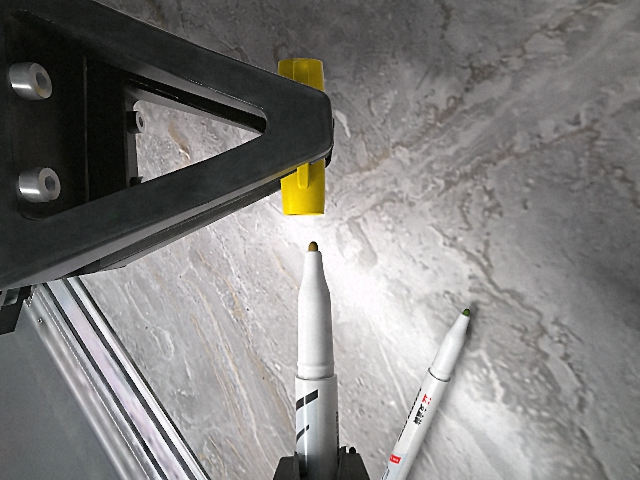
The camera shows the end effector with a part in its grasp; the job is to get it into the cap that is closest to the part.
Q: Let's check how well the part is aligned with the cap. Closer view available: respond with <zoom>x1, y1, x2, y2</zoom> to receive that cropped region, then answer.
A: <zoom>190, 150, 400, 360</zoom>
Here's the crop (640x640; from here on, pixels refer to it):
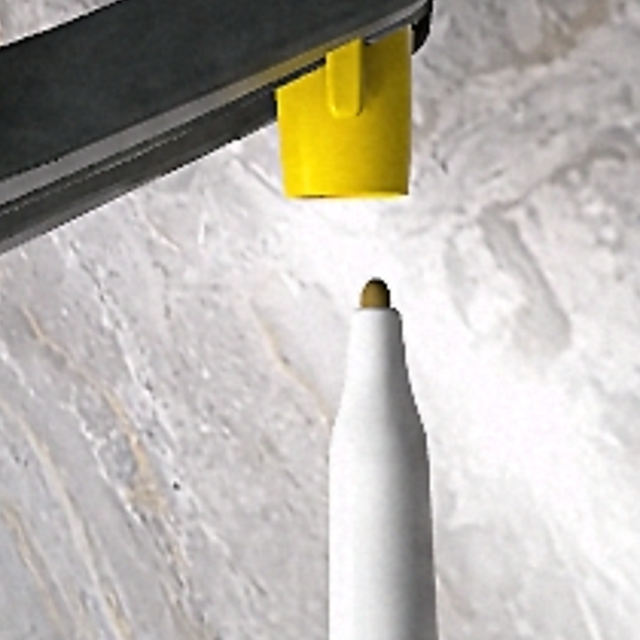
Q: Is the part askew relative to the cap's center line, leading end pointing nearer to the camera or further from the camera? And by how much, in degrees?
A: 9 deg further
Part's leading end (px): (375, 277)
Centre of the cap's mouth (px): (347, 197)
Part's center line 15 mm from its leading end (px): (379, 462)
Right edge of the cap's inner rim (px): (402, 195)
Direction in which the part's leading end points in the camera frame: [-0.03, -0.99, 0.14]
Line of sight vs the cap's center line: 88 deg
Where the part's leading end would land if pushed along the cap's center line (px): (373, 192)
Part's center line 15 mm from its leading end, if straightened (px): (379, 459)
